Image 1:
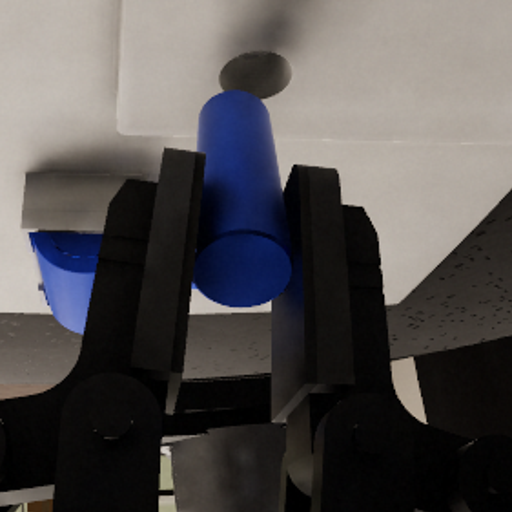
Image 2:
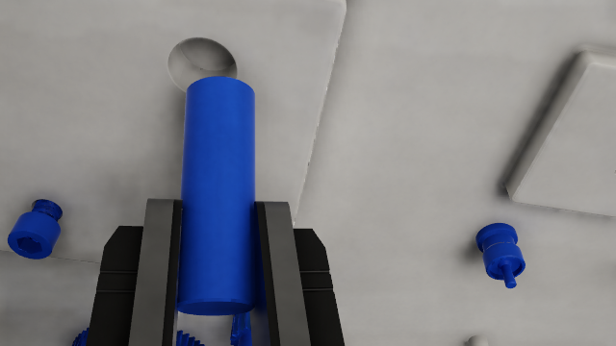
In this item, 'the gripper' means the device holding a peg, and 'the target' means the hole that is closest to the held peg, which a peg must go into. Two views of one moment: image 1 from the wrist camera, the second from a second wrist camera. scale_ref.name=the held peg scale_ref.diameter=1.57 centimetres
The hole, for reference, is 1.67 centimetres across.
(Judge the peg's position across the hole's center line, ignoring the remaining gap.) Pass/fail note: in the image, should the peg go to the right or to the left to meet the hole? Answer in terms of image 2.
To the left

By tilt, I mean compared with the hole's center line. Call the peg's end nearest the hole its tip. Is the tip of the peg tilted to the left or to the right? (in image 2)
The tip is tilted to the left.

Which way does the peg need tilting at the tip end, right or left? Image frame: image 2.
Right

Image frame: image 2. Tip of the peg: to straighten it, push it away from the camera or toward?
Away

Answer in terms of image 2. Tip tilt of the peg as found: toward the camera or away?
As found, the tip is tilted 23.2° toward the camera.

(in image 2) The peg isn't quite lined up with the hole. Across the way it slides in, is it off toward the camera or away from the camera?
toward

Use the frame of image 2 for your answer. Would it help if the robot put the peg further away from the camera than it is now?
Yes
